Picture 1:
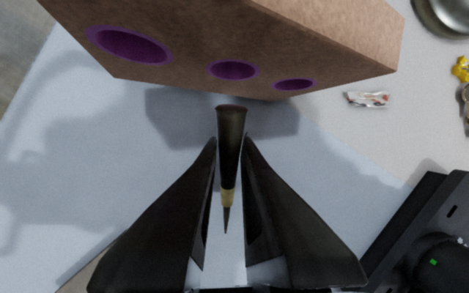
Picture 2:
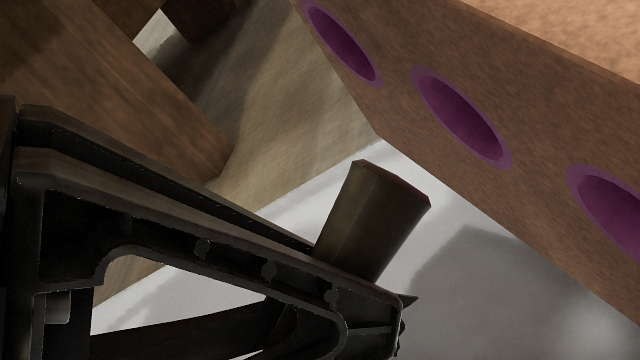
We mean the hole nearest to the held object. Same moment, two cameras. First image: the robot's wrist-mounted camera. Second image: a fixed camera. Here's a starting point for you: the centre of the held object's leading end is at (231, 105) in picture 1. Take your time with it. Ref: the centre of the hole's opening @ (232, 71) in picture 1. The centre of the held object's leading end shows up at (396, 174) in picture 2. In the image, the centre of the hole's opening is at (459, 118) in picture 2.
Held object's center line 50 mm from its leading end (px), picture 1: (228, 179)
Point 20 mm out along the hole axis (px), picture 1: (231, 109)
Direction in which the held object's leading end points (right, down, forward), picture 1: [0.06, -0.91, -0.41]
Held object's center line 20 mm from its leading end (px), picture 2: (347, 259)
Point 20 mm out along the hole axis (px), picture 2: (390, 184)
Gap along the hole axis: 17.6 mm
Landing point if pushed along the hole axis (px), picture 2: (458, 116)
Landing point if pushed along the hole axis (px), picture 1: (233, 71)
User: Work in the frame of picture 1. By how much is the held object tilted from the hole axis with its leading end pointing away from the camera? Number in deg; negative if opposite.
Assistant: -18
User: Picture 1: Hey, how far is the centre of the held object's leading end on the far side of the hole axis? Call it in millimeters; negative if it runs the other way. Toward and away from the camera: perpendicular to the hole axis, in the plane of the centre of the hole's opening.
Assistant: -0.6
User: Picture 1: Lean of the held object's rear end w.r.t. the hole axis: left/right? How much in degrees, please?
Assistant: Left, 1°
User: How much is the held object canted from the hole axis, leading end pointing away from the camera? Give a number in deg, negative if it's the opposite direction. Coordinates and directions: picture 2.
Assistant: -8
